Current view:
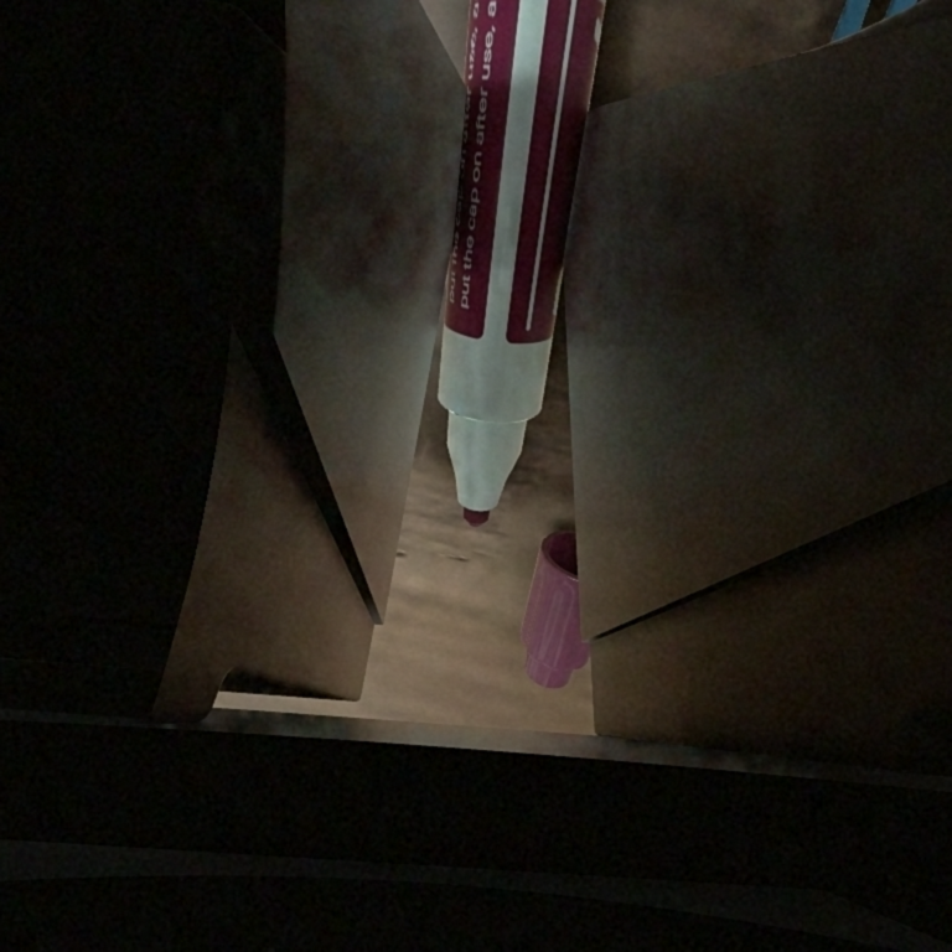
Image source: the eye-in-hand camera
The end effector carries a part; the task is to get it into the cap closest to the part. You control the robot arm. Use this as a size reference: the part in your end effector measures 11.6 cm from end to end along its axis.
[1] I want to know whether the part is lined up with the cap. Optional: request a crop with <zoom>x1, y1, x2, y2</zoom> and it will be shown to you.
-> <zoom>250, 320, 710, 780</zoom>
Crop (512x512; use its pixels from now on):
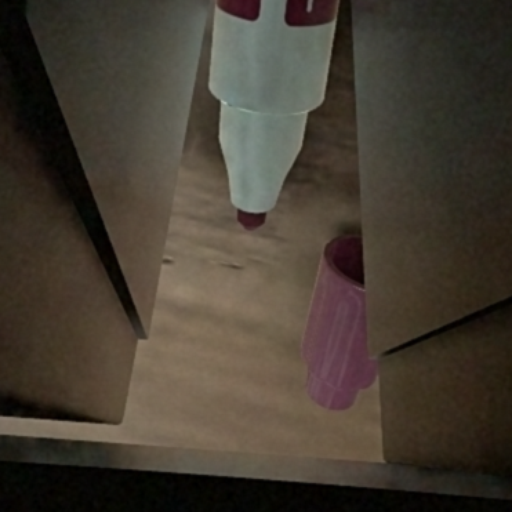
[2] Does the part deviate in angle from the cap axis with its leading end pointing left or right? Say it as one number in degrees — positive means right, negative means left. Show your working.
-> Leading end at (250, 226)
30 mm back along its center line: (270, 54)
If it were straight, that would be at (285, 57)
The difference has a component of 14.4 px left
At about 6.82 px/mm, that's 14.4 / 6.82 = 2.1 mm
Its tail end leans asin(2.1 / 30) = 4° that way, so its leading end points right
Final answer: +4
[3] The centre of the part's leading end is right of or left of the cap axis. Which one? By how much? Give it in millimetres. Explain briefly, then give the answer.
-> Leading end at (250, 226), cap at (371, 261)
Gap along the axis ≈ 3.5 mm
Pushed straight in, it lands at (246, 243)
Its miss has a component of 125.3 px left
Scale that way ≈ 5.93 px/mm
Offset = 125.3 / 5.93 = 21.1 mm
Final answer: Left, 21.1 mm
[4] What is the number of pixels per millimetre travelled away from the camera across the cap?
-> 3.3
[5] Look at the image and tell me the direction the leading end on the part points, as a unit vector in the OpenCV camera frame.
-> [-0.10, 0.87, 0.48]
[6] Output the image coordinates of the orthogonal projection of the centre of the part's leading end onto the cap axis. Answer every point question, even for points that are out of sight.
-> (376, 245)
